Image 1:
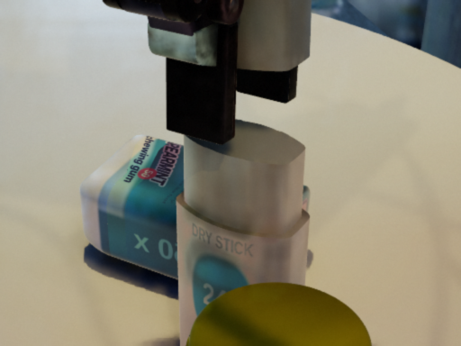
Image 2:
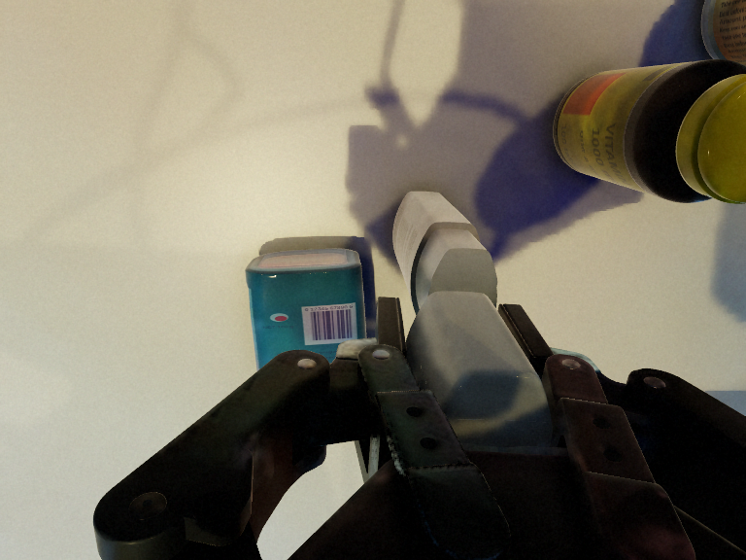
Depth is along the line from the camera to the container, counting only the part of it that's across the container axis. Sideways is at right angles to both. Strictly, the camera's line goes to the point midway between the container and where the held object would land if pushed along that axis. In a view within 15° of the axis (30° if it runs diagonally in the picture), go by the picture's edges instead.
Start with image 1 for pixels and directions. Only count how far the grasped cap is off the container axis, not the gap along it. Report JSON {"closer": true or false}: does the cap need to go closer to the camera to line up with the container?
{"closer": true}
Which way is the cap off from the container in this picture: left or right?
left
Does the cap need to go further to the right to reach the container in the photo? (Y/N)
Y
